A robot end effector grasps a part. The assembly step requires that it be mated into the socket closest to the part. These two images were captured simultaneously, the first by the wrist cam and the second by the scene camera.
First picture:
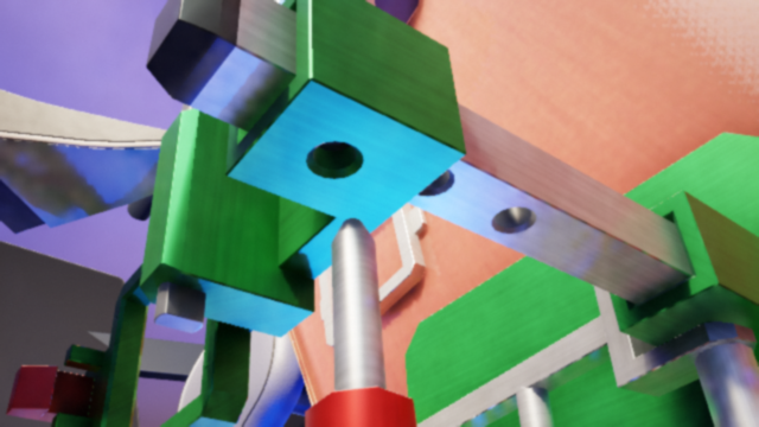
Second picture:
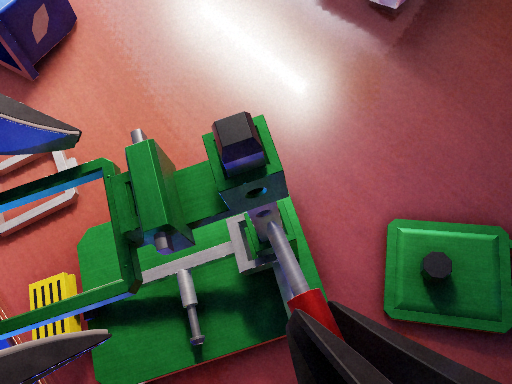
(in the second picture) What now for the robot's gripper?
Tilt the part's rear end 5° to the left and 4° away from the viewer, pivoting on its leading end. Shift the part 1.7 mm to the left and 1.3 mm toward the viewer. Then slide it straight in.

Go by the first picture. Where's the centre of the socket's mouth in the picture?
(334, 159)

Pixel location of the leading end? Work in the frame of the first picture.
(352, 223)

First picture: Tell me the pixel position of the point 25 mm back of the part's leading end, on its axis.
(360, 382)

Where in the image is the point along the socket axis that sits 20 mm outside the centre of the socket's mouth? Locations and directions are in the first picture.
(339, 273)

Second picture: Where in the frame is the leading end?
(270, 222)

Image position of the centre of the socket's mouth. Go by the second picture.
(255, 192)

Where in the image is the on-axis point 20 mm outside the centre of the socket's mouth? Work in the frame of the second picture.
(272, 242)

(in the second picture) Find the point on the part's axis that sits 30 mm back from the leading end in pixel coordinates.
(304, 298)

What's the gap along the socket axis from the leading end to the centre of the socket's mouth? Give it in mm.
12.3 mm

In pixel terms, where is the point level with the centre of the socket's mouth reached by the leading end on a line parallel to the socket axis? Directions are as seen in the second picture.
(260, 192)

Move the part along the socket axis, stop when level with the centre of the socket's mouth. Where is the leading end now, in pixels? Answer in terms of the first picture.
(348, 156)
